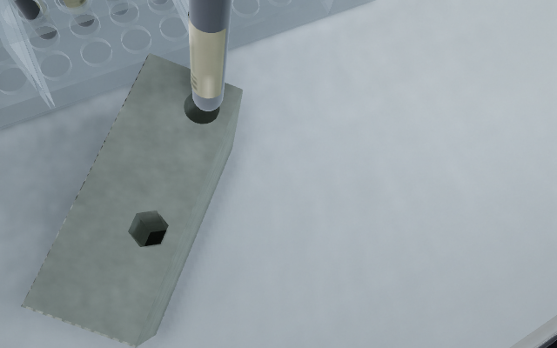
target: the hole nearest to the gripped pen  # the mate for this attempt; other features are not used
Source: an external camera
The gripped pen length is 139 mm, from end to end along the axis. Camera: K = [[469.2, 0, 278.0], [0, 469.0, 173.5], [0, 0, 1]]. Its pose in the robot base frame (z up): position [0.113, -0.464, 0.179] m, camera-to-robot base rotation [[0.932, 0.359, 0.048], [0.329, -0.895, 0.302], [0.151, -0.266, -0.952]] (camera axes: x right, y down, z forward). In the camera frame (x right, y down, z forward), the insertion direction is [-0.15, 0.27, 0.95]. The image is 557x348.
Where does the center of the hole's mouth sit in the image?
(202, 107)
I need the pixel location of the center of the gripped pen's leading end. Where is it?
(207, 100)
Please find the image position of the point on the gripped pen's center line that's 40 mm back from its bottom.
(209, 24)
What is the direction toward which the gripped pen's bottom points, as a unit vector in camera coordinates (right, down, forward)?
[-0.15, 0.31, 0.94]
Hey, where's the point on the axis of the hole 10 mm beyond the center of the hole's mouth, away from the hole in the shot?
(202, 93)
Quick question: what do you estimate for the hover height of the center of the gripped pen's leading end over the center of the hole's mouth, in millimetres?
2.1 mm
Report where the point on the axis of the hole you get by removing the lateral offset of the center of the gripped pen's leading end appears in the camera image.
(202, 104)
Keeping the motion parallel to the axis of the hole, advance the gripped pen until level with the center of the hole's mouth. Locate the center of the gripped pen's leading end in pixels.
(207, 103)
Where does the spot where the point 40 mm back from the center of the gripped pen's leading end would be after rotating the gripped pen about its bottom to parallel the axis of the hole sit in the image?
(209, 31)
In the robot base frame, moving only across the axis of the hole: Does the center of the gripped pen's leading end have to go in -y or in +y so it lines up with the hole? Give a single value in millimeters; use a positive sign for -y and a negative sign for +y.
+2.0
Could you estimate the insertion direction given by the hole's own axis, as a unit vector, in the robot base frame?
[0.00, 0.00, -1.00]
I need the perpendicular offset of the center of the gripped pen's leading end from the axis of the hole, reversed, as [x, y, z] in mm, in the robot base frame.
[-1.1, -2.0, 0.0]
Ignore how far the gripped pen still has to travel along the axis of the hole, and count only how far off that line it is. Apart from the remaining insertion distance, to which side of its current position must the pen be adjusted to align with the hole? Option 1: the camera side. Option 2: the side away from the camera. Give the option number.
1
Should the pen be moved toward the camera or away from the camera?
toward the camera
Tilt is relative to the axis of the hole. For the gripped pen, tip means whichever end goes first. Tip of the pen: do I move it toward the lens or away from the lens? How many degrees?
Away from the lens, 3°
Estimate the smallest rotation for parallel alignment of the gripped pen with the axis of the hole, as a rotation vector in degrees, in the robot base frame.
[3, 1, 0]
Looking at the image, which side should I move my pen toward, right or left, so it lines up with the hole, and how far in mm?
Left, 1.7 mm
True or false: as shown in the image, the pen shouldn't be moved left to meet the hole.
False
